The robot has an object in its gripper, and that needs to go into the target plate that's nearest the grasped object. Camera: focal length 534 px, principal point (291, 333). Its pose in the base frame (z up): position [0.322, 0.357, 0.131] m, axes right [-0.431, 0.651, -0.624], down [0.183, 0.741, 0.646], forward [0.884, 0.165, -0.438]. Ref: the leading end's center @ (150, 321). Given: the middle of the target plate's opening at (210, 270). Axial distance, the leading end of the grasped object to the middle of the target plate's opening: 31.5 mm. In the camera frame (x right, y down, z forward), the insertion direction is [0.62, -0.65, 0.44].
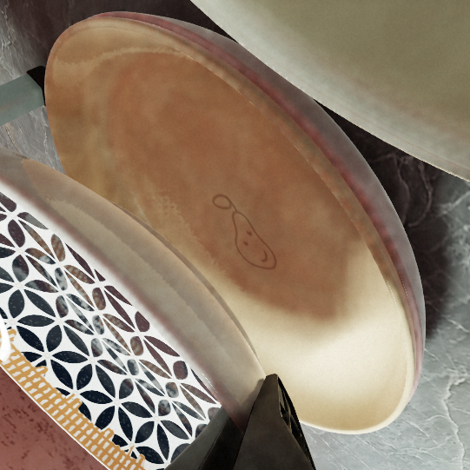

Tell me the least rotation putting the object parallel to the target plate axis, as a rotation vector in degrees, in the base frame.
[1, 5, 0]
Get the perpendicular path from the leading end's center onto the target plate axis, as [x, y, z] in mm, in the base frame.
[-11.7, 0.8, 0.0]
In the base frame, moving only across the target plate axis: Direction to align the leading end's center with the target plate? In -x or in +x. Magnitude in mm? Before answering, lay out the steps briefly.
Move down in the image ≈ 0.5 mm, along [0.02, 1.00, 0.00]
Move away from the camera ≈ -11.8 mm, along [1.00, -0.02, 0.00]
x: 0.5 × 0.02 + -11.8 × 1.0 = -11.8 mm
So: -x, 11.8 mm
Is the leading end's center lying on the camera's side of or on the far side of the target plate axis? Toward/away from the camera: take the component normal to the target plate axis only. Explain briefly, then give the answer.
Leading end at (150, 321), target plate at (210, 270)
Gap along the axis ≈ 31.5 mm
Pushed straight in, it lands at (201, 276)
Its miss has a component of 10.8 px away from the camera
Scale that way ≈ 0.92 px/mm
Offset = 10.8 / 0.92 = 11.7 mm
So: far side
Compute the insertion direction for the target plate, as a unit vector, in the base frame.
[0.00, 0.00, -1.00]
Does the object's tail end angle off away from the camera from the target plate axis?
no
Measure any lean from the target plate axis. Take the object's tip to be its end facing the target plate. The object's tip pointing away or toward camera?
away
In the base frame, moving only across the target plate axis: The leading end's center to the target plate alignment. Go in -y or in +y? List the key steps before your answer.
Move down in the image ≈ 0.5 mm, along [0.02, 1.00, 0.00]
Move away from the camera ≈ -11.8 mm, along [1.00, -0.02, 0.00]
y: 0.5 × 1.0 + -11.8 × -0.02 = 0.7 mm
So: +y
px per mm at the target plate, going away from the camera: 1.0
